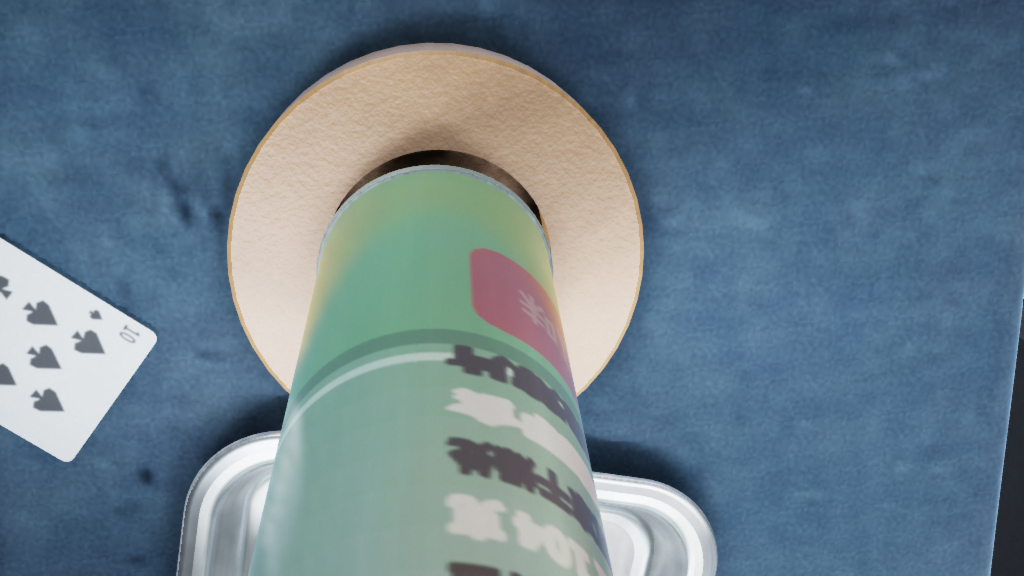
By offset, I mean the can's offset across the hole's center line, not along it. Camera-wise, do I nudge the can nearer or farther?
farther
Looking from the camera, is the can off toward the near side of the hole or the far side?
Near side
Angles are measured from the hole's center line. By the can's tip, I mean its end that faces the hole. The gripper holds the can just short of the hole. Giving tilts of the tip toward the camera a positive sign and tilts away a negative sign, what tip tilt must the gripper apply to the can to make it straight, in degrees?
-10°
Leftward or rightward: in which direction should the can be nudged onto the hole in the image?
Rightward
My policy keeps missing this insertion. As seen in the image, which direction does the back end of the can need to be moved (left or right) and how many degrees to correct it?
Right, 2 degrees
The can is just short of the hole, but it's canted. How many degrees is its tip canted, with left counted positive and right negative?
-2°
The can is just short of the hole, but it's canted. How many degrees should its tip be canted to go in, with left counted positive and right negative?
+2°
